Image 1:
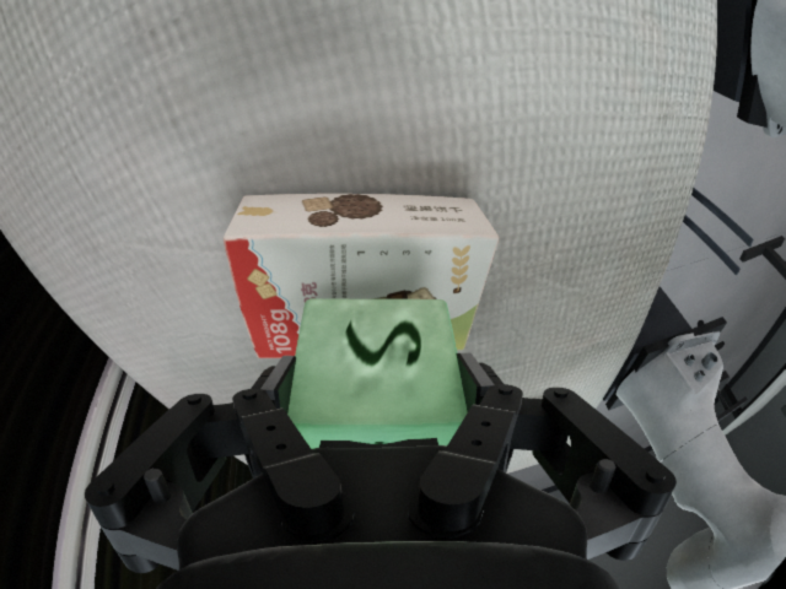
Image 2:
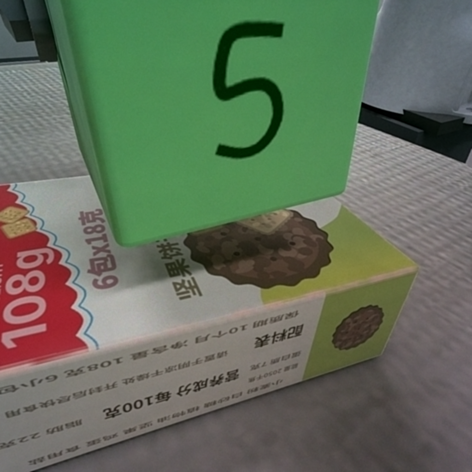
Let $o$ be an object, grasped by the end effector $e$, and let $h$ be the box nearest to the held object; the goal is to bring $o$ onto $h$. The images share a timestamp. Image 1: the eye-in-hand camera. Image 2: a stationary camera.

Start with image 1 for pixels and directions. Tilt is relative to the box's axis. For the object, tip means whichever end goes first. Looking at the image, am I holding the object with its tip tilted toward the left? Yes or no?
No
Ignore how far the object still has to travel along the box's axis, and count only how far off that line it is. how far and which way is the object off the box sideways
5.5 mm right
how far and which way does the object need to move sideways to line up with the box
5.5 mm left
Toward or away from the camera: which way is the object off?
Away from the camera
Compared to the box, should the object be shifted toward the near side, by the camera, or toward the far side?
Toward the near side, 5.7 mm.
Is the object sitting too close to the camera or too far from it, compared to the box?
Too far
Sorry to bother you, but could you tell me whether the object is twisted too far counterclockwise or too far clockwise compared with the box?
Counterclockwise
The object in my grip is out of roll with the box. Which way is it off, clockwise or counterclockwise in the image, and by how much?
Counterclockwise, by 2°.
